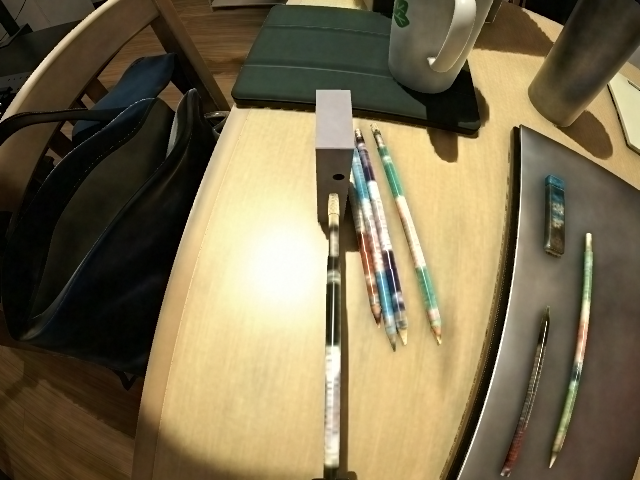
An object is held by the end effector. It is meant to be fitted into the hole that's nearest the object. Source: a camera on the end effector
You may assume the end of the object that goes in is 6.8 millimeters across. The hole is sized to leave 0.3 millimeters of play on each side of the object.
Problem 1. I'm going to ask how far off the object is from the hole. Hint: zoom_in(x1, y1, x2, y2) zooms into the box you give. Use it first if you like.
zoom_in(280, 150, 380, 250)
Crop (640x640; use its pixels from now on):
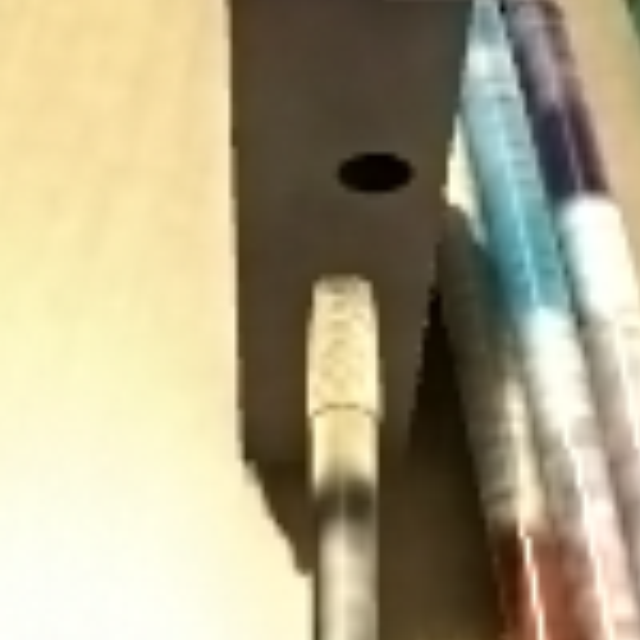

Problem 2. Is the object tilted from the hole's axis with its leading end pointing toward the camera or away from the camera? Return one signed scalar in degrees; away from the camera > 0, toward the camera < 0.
6.9

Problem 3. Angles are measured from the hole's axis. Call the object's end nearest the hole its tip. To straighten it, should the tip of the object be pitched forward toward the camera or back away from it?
The tip should be pitched forward toward the camera.

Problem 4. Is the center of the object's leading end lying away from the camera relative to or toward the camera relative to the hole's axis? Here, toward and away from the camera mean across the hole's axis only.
away

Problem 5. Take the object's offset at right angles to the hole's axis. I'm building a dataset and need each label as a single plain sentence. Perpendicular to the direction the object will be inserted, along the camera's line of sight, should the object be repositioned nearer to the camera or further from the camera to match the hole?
It should be repositioned nearer to the camera.
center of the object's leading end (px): [343, 287]
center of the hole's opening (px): [374, 173]
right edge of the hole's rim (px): [414, 172]
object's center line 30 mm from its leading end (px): [343, 565]
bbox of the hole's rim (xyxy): [335, 153, 414, 193]
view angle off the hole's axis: 59.1°
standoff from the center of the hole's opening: 7.3 mm
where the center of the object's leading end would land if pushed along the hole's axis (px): [342, 221]
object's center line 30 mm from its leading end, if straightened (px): [348, 581]
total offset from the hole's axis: 9.5 mm
